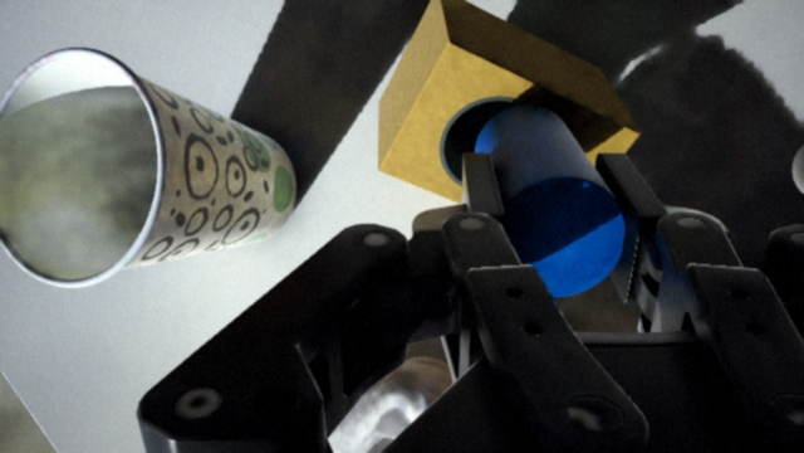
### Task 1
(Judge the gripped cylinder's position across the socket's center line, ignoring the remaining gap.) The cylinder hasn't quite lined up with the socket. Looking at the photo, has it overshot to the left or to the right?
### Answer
It has overshot to the right.

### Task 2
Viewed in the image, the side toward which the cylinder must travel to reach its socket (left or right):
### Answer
Left

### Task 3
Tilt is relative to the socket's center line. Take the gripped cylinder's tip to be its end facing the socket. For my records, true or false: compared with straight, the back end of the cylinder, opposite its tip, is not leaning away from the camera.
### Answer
True

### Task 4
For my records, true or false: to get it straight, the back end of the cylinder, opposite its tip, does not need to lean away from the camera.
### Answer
False
